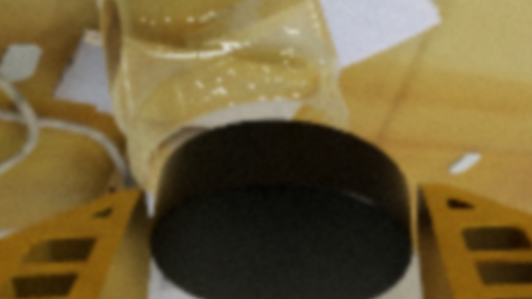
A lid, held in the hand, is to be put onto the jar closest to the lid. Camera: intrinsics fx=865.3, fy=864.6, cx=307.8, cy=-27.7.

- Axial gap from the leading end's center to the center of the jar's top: 0.0116 m
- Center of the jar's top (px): (244, 154)
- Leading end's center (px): (283, 192)
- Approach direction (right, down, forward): [-0.25, -0.76, 0.60]

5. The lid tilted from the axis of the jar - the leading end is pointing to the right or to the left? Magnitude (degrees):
Right, 14.8°

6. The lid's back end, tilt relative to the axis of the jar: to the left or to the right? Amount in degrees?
Left, 14.8°

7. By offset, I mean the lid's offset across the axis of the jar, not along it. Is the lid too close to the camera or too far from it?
Too close

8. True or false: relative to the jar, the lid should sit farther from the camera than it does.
True
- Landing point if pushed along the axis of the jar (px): (270, 140)

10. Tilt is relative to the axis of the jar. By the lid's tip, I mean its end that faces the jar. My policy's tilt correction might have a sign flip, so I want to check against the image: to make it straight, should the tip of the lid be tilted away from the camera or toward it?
The tip should be tilted toward the camera.

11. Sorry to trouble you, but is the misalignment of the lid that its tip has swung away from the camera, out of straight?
Yes
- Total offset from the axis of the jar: 0.0067 m
